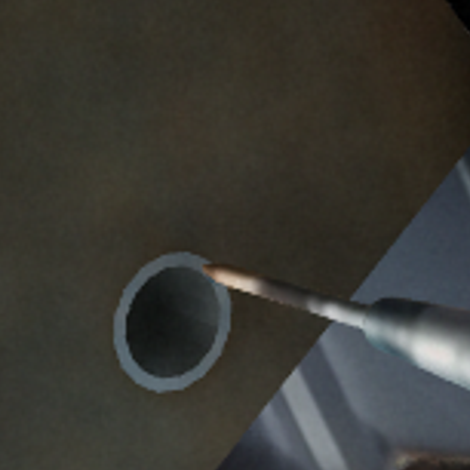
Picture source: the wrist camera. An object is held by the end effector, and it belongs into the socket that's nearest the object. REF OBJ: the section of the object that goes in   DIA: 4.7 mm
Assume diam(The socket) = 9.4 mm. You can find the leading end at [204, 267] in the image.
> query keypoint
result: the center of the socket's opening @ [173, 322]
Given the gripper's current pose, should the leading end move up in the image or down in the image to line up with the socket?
down
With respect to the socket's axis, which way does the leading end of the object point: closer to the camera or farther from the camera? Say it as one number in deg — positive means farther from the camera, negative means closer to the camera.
3
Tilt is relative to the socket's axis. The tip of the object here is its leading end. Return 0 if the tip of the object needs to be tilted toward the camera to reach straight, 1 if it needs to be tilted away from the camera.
0
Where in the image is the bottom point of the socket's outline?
[153, 377]
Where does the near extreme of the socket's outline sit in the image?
[129, 306]
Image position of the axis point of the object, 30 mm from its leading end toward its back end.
[426, 335]
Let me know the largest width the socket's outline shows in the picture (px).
116 px
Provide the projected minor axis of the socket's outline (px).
91 px
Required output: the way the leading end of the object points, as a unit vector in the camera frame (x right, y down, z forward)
[-0.52, -0.15, 0.84]
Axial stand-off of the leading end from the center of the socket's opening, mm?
2.0 mm
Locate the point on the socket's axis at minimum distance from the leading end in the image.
[187, 327]
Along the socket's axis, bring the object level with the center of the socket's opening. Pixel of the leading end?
[189, 262]
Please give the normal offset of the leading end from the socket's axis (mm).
5.1 mm
